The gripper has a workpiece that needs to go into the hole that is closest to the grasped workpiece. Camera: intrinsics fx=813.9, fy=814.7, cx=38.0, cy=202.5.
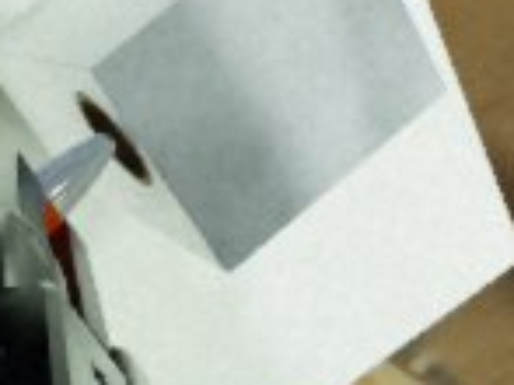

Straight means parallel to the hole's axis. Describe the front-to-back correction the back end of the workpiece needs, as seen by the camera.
Leaning away from the camera
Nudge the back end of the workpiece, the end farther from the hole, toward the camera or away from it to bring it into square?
Away from it
